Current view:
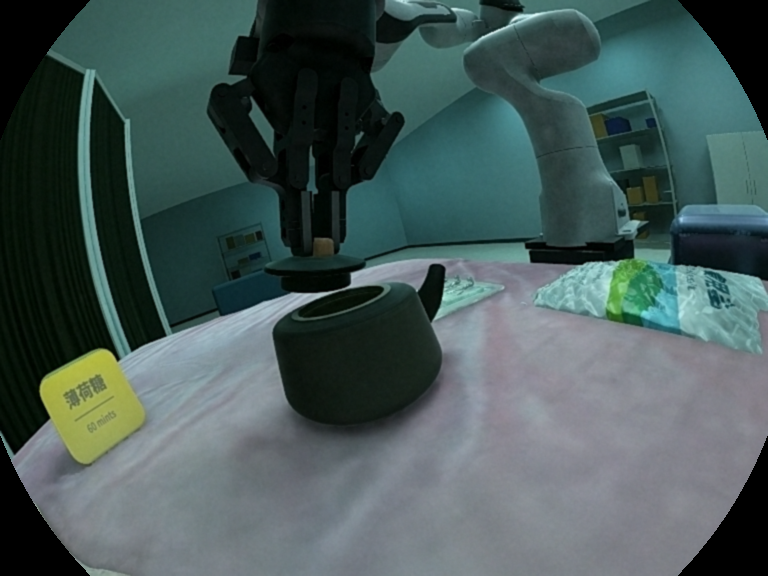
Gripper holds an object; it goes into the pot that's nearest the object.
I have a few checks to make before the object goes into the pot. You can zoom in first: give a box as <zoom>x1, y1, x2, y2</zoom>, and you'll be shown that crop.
<zoom>230, 160, 430, 360</zoom>
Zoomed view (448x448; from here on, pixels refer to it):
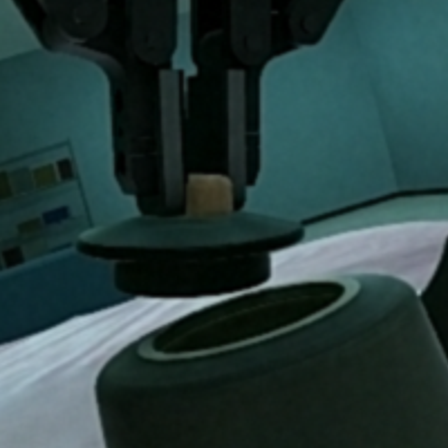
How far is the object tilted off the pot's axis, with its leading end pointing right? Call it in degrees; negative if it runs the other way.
-14
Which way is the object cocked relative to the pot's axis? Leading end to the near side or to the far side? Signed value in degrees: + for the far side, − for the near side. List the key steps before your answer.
If it were straight, the object would be seen about 83° from end-on
It's seen about 78° from end-on
Its upper end leans 83 - 78 = 5° to the near side, so its leading end points to the far side
Answer: +5
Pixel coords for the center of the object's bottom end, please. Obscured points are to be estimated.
(192, 278)
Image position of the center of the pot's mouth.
(247, 313)
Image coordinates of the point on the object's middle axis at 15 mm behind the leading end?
(189, 222)
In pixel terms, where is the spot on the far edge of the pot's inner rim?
(239, 297)
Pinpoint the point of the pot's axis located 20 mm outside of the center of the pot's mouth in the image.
(224, 237)
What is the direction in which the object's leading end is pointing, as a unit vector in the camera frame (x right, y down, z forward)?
[0.00, 0.97, 0.23]
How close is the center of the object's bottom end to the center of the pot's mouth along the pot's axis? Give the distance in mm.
11.0 mm
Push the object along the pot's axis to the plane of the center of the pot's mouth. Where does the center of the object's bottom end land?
(204, 317)
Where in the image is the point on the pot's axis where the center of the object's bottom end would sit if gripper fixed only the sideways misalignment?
(234, 272)
